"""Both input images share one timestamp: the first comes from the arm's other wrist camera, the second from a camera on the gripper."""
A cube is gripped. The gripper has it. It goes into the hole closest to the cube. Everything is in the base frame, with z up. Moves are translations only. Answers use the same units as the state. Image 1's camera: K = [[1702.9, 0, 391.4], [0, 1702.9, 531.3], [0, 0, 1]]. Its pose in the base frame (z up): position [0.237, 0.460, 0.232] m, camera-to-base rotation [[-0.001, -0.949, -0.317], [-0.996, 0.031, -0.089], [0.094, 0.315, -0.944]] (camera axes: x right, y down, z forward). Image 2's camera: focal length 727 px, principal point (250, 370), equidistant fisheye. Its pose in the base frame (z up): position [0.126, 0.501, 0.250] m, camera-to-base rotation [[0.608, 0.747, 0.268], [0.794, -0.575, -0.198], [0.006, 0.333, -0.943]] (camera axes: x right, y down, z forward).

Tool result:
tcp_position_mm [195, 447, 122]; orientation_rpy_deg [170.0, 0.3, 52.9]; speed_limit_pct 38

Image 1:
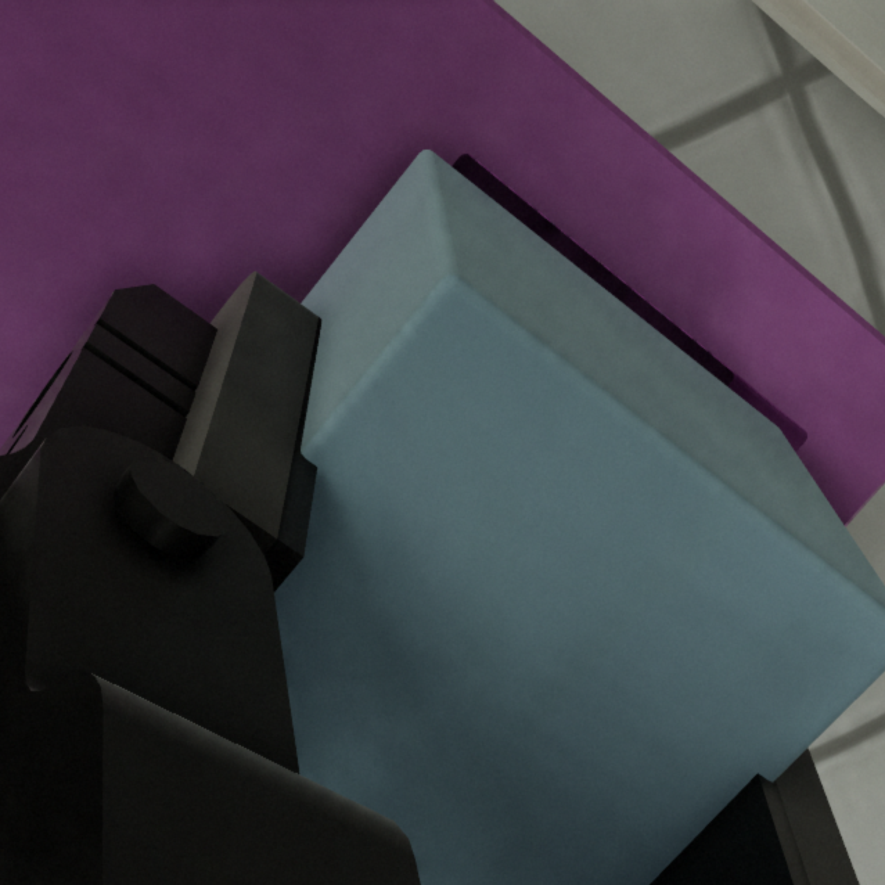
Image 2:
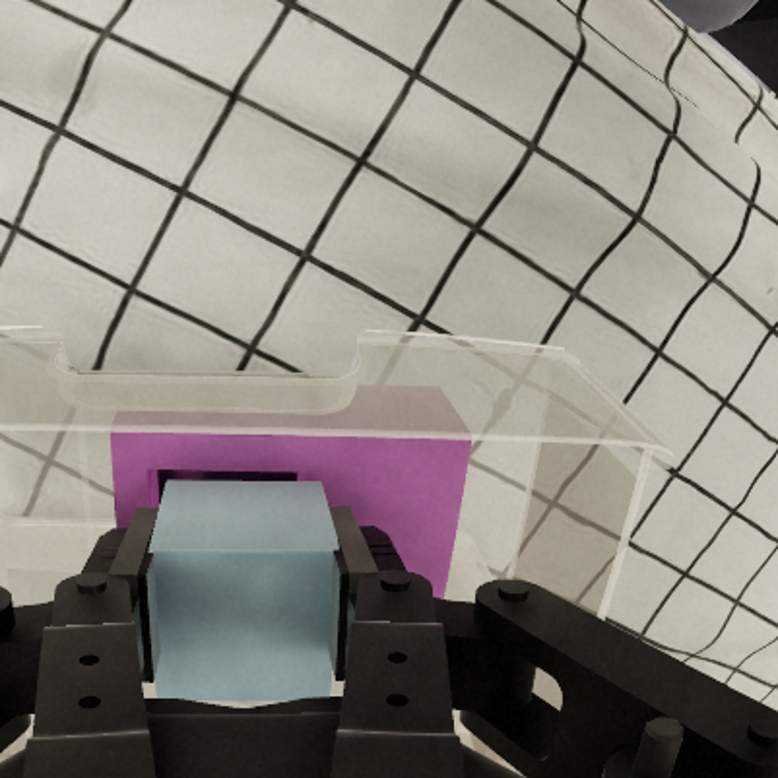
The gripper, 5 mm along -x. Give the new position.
[190, 447, 122]
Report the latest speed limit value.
38%
